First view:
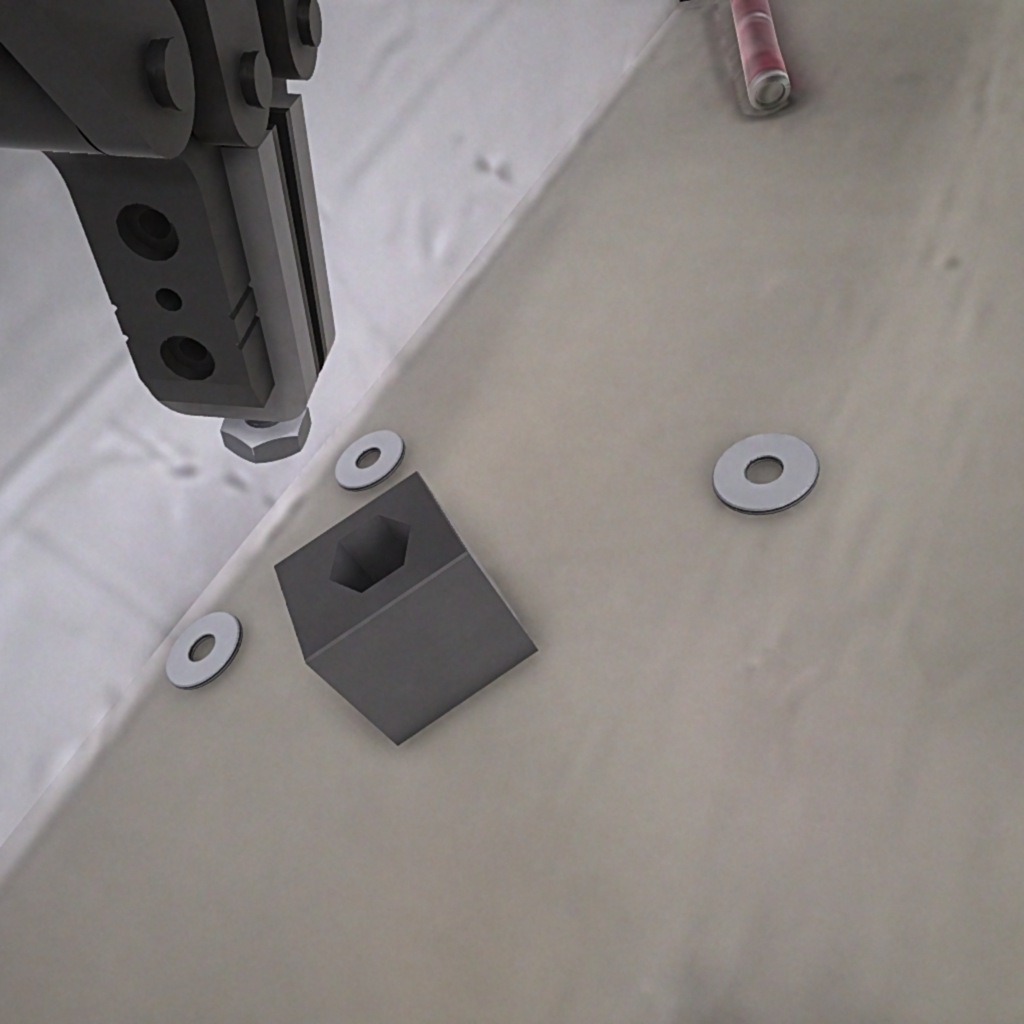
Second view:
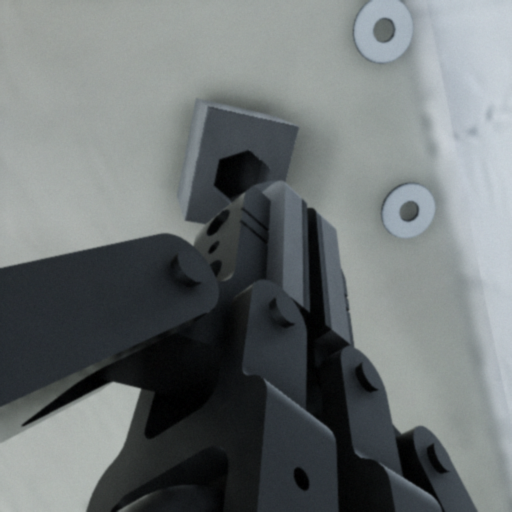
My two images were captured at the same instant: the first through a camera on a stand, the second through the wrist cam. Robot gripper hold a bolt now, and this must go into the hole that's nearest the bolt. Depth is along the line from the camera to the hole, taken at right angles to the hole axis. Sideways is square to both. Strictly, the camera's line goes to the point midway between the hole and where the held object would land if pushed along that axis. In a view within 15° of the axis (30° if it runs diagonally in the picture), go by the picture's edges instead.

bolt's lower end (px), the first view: (269, 437)
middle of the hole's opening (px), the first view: (370, 552)
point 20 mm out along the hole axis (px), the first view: (307, 478)
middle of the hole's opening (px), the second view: (242, 179)
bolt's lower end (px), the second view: (272, 202)
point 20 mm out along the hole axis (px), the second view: (256, 195)
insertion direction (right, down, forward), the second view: [-0.19, -0.31, 0.93]
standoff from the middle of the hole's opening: 29 mm
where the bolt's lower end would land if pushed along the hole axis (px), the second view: (249, 178)
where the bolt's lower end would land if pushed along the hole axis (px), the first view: (364, 548)
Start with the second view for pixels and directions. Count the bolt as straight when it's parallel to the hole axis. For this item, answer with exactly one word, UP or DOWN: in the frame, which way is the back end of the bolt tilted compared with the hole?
DOWN
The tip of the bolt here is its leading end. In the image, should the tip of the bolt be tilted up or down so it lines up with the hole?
down
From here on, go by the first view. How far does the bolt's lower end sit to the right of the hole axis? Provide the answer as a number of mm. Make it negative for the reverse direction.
0
